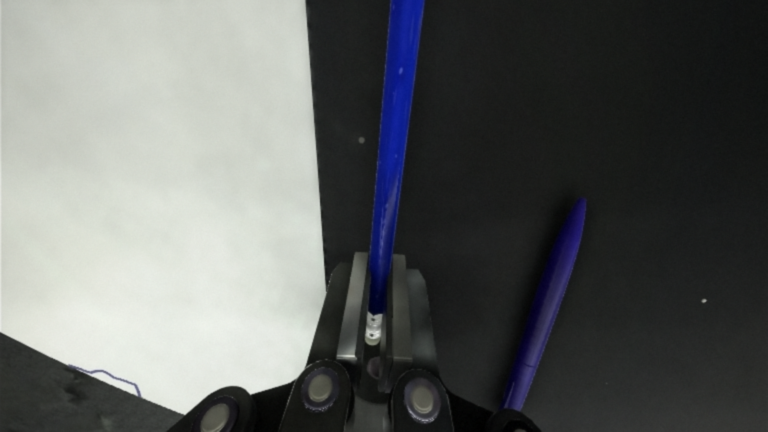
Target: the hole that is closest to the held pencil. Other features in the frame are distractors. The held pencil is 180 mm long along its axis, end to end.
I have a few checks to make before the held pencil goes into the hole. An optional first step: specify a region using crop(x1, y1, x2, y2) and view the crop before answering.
crop(310, 280, 460, 430)
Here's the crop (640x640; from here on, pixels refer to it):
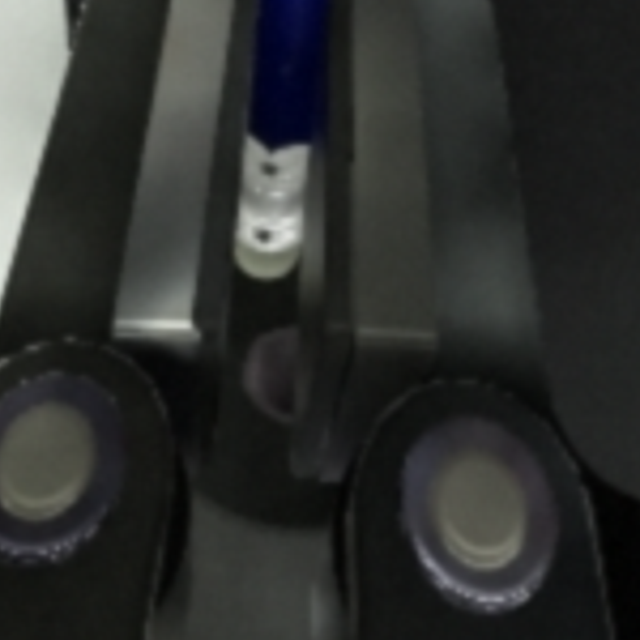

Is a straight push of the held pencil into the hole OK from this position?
No. Tilt the held pencil's tail end 6° away from the viewer, pivoting on its leading end. Shift the held pencil 3.6 mm to the right and 3.3 mm toward the viewer. Then guide it straight in.

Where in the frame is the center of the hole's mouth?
(296, 372)

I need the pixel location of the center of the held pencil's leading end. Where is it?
(264, 262)

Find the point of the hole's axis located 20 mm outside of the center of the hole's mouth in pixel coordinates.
(312, 193)

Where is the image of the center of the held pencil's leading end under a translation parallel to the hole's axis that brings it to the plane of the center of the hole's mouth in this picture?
(259, 336)

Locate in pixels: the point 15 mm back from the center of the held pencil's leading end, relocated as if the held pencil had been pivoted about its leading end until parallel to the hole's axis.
(274, 125)

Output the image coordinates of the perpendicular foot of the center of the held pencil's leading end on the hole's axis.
(303, 296)
